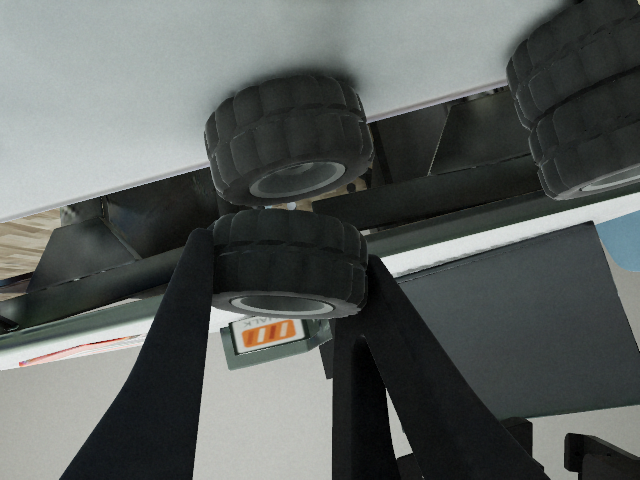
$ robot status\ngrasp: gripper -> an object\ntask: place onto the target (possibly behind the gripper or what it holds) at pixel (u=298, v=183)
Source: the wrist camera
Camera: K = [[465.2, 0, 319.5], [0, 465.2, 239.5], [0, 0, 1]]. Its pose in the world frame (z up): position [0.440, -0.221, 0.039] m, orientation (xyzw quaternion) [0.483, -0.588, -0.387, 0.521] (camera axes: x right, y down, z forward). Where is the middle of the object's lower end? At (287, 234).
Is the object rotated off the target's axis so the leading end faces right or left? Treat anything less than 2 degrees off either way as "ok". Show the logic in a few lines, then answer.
Leading end at (287, 234)
10 mm back along its center line: (283, 286)
If it were straight, that would be at (299, 286)
The difference has a component of 15.3 px left
At about 5.46 px/mm, that's 15.3 / 5.46 = 2.8 mm
Its rear end leans asin(2.8 / 10) = 16° that way, so its leading end points right
So: Right
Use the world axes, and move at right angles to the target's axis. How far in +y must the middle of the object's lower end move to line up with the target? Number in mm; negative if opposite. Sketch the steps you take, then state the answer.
Move right ≈ 4.3 mm, along [0.01, -1.00, 0.00]
Move away from the camera ≈ -2.7 mm, along [-1.00, -0.01, 0.00]
y: 4.3 × -1.0 + -2.7 × -0.01 = -4.3 mm
So: -4.3
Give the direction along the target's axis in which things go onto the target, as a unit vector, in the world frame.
[0.00, 0.00, -1.00]
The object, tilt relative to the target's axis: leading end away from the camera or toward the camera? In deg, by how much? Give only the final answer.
9 degrees away
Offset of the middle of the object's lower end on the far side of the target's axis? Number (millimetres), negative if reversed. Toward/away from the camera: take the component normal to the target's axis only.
2.7
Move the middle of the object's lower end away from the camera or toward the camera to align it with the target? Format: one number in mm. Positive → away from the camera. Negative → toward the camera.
-2.7
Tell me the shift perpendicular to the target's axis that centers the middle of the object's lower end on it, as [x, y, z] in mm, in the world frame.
[2.8, -4.2, 0.0]
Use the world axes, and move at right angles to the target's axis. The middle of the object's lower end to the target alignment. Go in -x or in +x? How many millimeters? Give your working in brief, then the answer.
Move right ≈ 4.3 mm, along [0.01, -1.00, 0.00]
Move away from the camera ≈ -2.7 mm, along [-1.00, -0.01, 0.00]
x: 4.3 × 0.01 + -2.7 × -1.0 = 2.7 mm
So: 2.7 mm +x
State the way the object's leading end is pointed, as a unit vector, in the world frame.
[-0.15, -0.28, -0.95]
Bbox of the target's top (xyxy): [221, 150, 374, 208]
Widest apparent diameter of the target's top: 157 px
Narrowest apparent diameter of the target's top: 46 px
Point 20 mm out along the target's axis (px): (324, 288)
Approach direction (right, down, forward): [-0.24, -0.96, 0.16]
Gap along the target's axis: 8.5 mm
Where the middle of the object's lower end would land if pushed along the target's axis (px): (277, 192)
